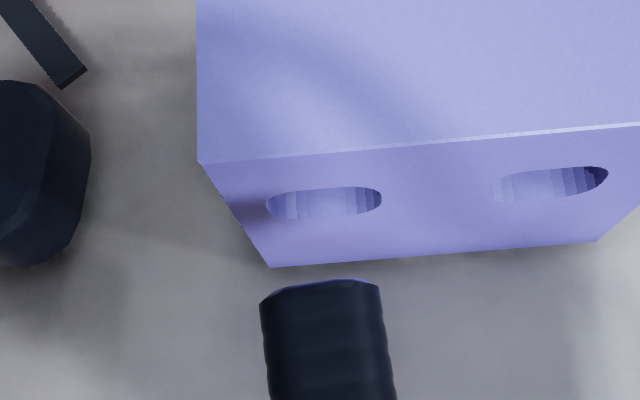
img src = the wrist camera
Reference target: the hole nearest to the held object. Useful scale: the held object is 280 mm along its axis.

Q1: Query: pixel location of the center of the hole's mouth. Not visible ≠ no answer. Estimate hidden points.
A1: [324, 203]

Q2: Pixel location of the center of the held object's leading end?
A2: [318, 292]

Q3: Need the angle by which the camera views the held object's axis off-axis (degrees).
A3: 74.8

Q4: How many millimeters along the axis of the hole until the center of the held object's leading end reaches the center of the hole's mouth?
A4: 24 mm

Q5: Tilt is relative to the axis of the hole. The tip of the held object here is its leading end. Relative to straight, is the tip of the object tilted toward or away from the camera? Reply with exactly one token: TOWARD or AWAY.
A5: AWAY

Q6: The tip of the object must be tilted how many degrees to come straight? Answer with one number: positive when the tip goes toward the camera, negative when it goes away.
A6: +4.3°

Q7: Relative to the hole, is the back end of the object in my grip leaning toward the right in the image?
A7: Yes

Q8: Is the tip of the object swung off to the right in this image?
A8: No.

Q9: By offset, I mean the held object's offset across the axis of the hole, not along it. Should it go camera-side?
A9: No.

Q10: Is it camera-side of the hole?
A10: Yes.

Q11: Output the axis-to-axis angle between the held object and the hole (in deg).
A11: 6.2
